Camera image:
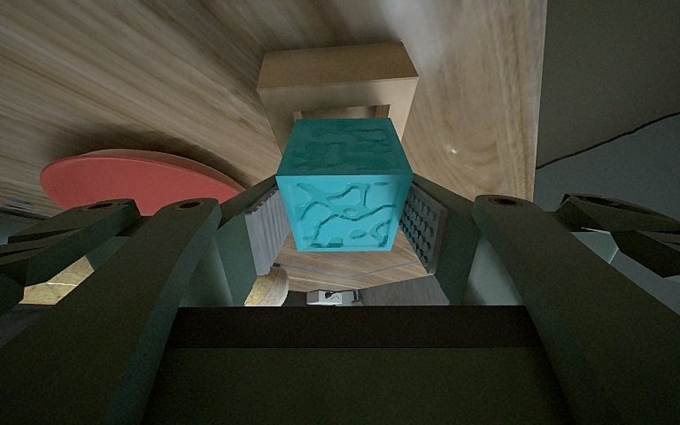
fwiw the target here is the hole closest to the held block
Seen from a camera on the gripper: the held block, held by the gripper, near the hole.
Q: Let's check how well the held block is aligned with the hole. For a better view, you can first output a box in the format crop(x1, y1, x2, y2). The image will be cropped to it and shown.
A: crop(230, 50, 490, 310)
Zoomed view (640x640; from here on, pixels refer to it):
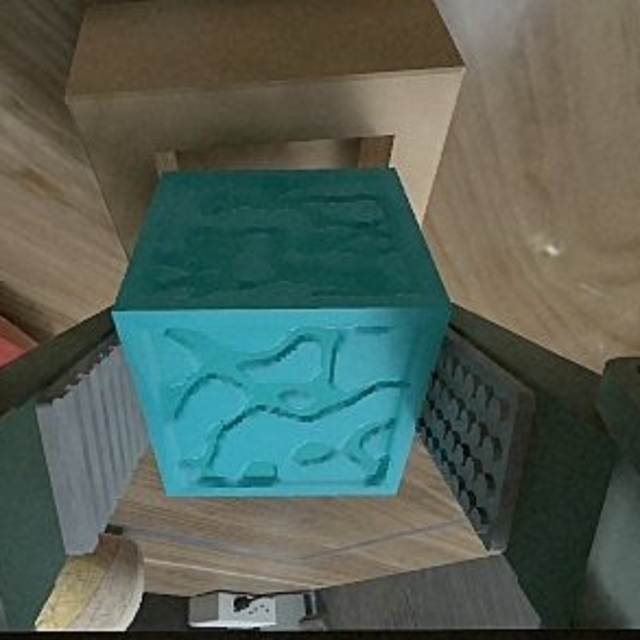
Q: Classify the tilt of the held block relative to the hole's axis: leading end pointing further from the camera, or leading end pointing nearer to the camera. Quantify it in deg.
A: 14° further
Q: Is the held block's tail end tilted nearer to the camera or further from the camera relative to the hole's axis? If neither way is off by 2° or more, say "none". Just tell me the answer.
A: Nearer
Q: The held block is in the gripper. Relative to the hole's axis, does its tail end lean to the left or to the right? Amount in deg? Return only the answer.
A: 3° left
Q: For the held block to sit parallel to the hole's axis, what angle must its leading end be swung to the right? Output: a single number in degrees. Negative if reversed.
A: -3
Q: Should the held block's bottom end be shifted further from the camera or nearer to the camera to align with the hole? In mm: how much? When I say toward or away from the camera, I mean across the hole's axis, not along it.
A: 0 mm
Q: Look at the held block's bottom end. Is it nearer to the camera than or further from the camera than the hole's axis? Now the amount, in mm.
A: 0 mm
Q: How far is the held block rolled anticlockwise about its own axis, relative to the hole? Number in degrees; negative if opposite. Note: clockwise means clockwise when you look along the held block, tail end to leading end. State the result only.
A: -2
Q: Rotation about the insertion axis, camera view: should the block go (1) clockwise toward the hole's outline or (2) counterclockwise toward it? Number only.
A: 2
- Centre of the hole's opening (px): [276, 238]
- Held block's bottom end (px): [278, 270]
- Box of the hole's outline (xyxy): [152, 134, 394, 310]
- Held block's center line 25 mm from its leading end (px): [280, 333]
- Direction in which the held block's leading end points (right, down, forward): [0.00, -0.73, 0.68]
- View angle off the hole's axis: 42°
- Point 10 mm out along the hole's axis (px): [279, 265]
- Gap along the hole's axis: 11 mm
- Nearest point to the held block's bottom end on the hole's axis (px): [280, 269]
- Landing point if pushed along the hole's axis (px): [275, 239]
